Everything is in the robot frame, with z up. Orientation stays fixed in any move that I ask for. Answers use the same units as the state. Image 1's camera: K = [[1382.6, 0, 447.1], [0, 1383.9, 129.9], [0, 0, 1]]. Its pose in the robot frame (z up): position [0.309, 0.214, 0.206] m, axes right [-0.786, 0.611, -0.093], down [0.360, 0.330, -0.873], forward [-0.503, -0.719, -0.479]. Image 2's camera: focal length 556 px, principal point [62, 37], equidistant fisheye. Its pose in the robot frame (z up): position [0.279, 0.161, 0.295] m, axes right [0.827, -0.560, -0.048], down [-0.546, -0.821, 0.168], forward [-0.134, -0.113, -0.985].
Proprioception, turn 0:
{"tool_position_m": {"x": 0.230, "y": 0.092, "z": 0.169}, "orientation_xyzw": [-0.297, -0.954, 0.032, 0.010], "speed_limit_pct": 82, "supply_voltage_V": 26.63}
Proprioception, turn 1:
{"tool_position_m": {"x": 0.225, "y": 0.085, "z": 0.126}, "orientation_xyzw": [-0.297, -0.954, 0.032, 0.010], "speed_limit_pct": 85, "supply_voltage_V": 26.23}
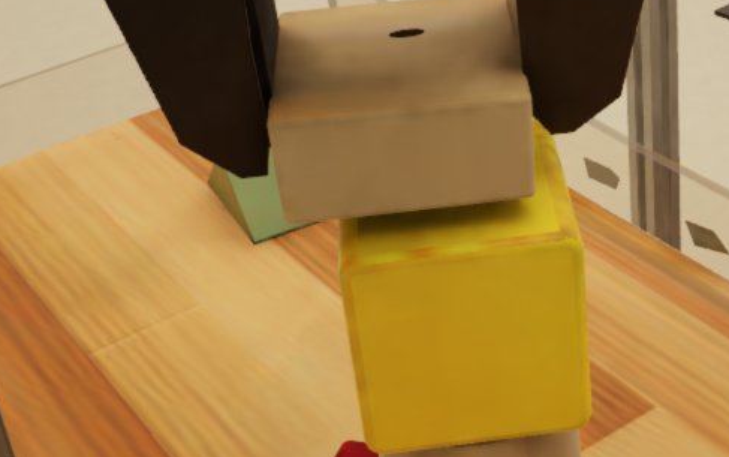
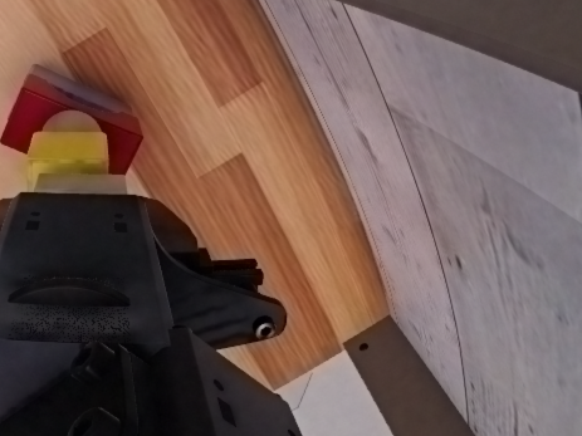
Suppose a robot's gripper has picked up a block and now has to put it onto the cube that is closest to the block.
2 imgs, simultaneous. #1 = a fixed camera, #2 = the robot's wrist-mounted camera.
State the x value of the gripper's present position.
0.225 m
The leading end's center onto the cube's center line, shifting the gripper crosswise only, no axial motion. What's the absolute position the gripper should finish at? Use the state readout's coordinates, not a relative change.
{"x": 0.223, "y": 0.091, "z": 0.126}
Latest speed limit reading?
85%
